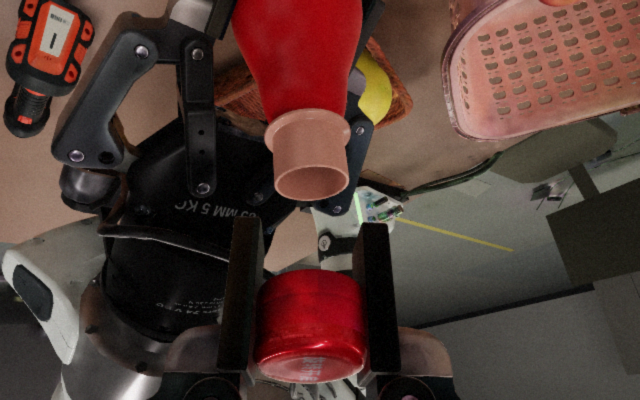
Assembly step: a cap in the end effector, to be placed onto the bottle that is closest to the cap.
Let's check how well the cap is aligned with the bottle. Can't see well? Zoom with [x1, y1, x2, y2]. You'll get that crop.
[140, 70, 470, 400]
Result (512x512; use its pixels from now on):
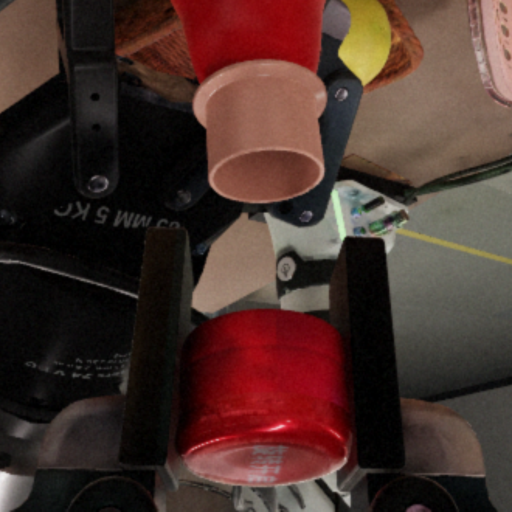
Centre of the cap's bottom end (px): (264, 349)
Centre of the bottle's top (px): (266, 178)
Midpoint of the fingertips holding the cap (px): (264, 264)
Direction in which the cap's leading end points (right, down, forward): [-0.03, -0.77, 0.64]
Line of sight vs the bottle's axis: 62°
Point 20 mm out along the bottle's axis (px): (274, 271)
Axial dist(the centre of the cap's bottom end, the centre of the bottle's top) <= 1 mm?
No
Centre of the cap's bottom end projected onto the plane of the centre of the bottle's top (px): (252, 169)
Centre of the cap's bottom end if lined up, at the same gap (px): (280, 353)
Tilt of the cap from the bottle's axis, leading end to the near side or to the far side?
Far side
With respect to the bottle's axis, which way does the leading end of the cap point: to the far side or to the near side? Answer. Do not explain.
Far side
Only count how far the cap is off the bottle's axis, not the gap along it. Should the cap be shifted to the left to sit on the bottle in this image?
No
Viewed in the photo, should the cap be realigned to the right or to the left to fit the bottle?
Right
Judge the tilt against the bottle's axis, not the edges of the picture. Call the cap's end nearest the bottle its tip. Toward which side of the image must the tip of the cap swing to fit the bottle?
Left
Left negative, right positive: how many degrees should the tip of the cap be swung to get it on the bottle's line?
-3°
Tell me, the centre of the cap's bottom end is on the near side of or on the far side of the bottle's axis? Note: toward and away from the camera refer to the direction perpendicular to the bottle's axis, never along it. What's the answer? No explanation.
Near side
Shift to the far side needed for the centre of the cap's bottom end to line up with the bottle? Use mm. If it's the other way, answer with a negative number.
4.2
